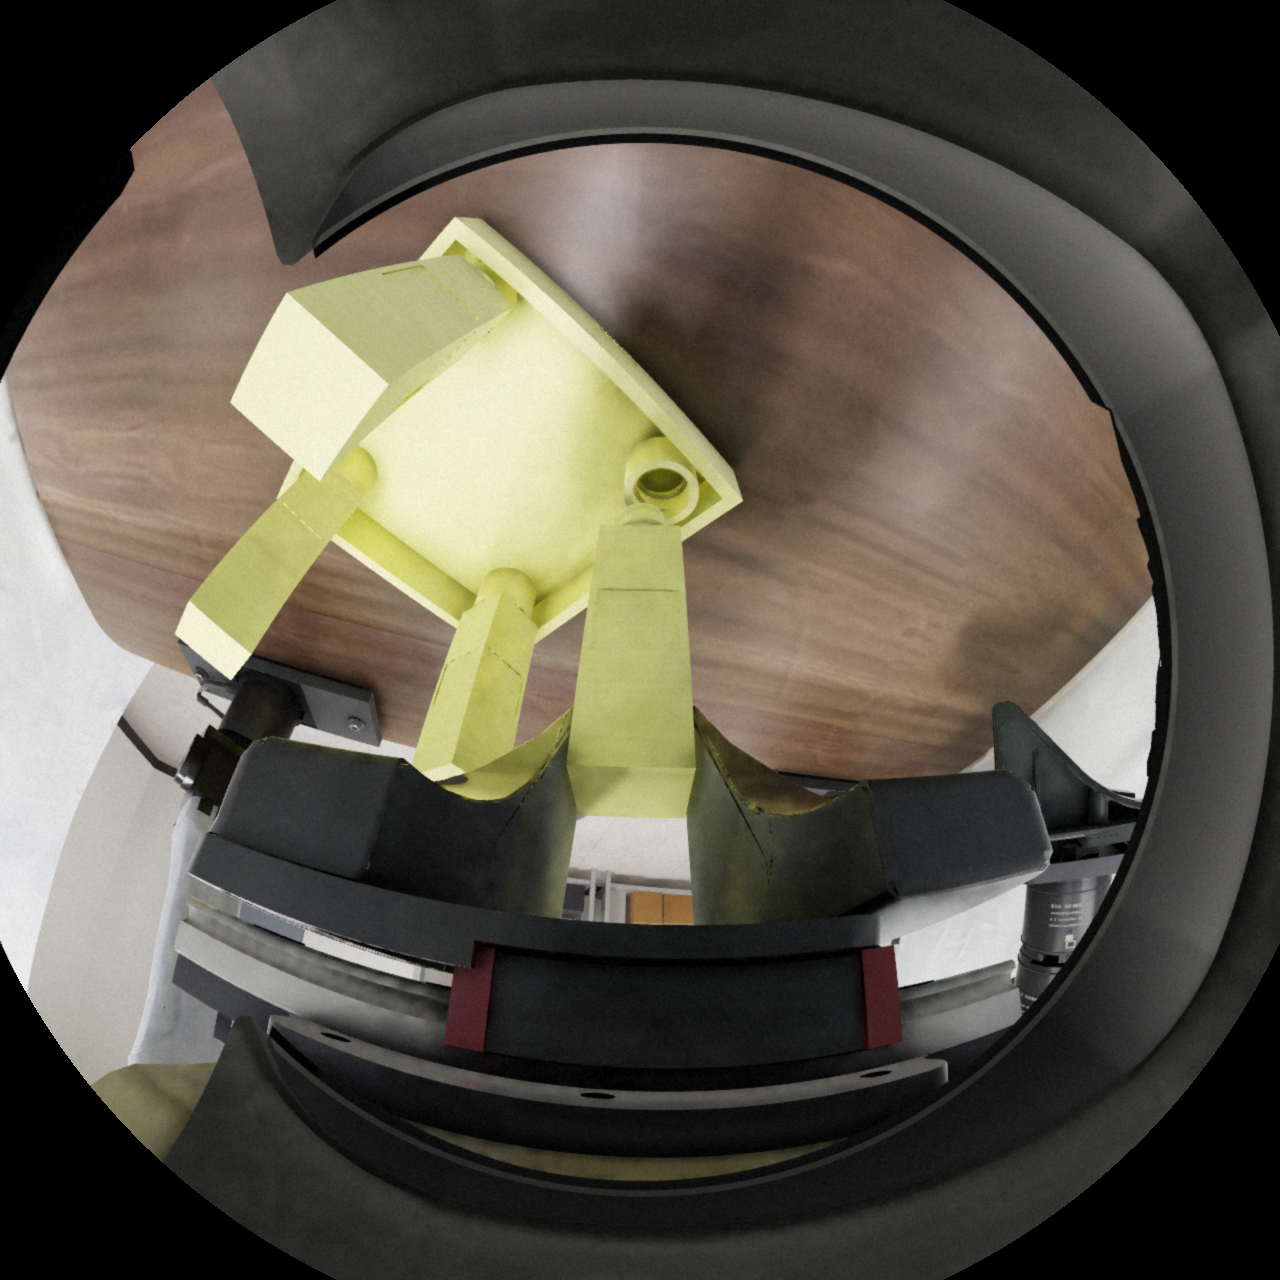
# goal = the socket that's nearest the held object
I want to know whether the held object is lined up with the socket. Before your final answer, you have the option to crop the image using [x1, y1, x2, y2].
[500, 450, 750, 700]
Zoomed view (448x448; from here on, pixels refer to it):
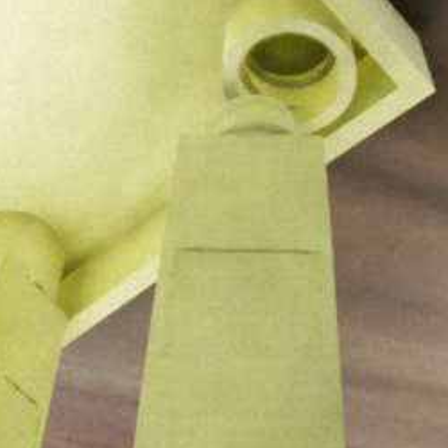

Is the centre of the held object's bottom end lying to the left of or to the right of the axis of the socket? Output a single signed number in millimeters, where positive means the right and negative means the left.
-8.4

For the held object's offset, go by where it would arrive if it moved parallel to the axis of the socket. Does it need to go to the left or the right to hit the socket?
right

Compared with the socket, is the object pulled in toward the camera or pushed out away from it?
Pushed out

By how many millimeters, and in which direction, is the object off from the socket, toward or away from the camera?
11.4 mm away from the camera
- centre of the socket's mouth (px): [289, 79]
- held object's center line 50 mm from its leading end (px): [249, 266]
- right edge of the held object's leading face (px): [297, 128]
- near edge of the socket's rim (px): [289, 31]
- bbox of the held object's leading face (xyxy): [211, 92, 297, 163]
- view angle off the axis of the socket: 29°
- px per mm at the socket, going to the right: 4.2
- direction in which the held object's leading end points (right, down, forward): [0.02, -0.72, 0.69]
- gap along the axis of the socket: 4.1 mm
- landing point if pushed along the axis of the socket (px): [254, 119]
